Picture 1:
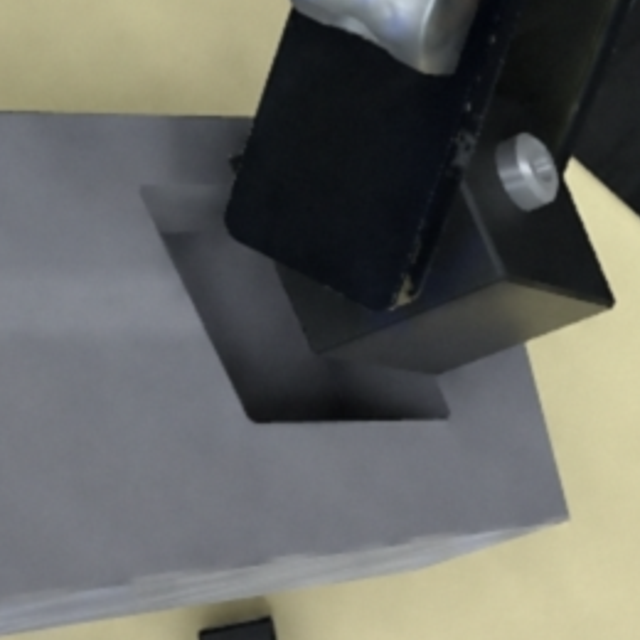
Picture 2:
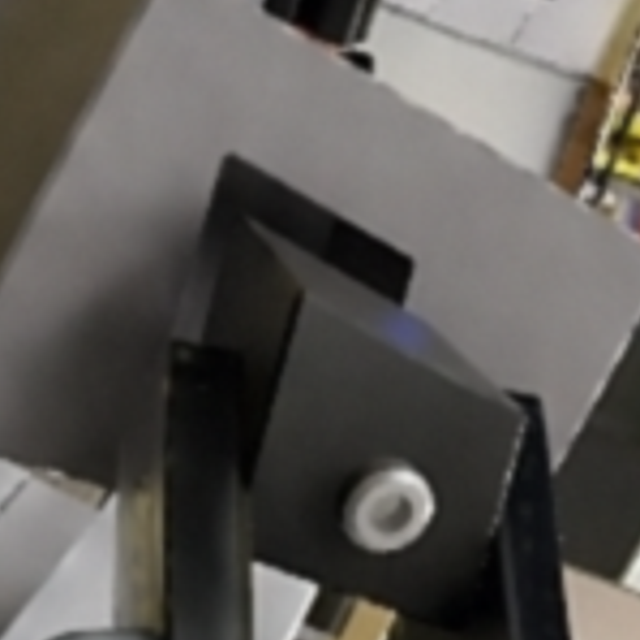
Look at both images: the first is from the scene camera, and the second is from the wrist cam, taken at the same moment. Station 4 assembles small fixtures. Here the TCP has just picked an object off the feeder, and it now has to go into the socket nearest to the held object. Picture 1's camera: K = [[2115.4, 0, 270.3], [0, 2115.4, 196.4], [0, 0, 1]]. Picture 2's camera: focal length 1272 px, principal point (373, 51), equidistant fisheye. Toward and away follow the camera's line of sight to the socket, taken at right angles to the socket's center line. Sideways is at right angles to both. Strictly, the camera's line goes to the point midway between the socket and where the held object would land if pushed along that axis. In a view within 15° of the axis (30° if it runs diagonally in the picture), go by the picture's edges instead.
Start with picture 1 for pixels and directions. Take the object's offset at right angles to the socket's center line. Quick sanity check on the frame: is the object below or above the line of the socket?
Above

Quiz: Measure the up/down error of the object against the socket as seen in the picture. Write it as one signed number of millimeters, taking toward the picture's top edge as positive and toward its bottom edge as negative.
+1.8 mm

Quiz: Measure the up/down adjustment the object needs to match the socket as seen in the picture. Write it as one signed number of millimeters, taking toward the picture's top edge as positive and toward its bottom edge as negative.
-1.8 mm

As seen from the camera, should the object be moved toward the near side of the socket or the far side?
near

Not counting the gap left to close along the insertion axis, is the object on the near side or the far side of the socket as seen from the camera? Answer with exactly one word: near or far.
far

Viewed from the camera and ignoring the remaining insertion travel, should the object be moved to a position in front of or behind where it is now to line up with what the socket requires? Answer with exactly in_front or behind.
in_front

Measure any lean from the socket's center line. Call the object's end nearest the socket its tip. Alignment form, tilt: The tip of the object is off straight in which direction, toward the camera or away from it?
The tip is off straight by 17° toward the camera.

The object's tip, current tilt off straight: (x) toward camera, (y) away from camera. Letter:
x

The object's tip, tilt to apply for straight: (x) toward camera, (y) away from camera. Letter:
y
